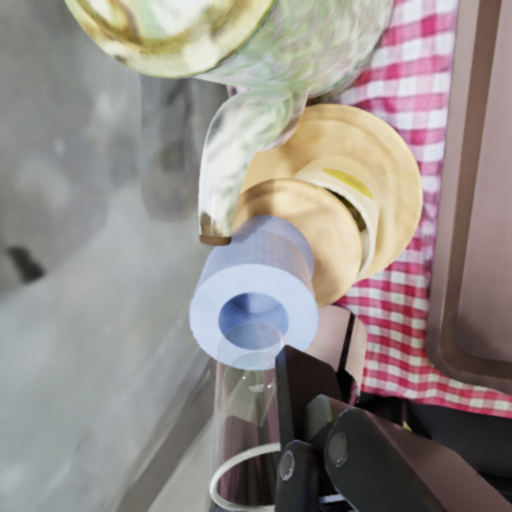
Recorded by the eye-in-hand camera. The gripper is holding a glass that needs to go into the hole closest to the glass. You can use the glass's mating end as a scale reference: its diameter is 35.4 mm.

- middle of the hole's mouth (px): (253, 322)
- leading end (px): (251, 345)
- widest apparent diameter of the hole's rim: 71 px
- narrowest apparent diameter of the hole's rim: 58 px
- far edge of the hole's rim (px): (251, 350)
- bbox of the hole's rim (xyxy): [218, 292, 289, 349]
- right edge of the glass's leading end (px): (284, 343)
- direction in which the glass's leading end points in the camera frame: [-0.14, -0.51, 0.85]
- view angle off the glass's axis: 47°
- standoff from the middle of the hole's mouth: 20.2 mm
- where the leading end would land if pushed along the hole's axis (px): (253, 318)
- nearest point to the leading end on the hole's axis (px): (252, 349)
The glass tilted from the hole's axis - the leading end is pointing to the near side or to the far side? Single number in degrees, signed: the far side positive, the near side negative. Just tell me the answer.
-5
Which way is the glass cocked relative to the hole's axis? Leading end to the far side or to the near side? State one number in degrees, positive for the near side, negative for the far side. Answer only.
5
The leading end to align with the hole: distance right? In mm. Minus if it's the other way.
0.4
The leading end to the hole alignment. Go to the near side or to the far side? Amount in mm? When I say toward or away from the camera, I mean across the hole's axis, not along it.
2.6 mm to the far side
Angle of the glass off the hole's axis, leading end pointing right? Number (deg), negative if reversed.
-10
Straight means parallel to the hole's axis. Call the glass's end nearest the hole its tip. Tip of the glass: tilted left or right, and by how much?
Left by 10°
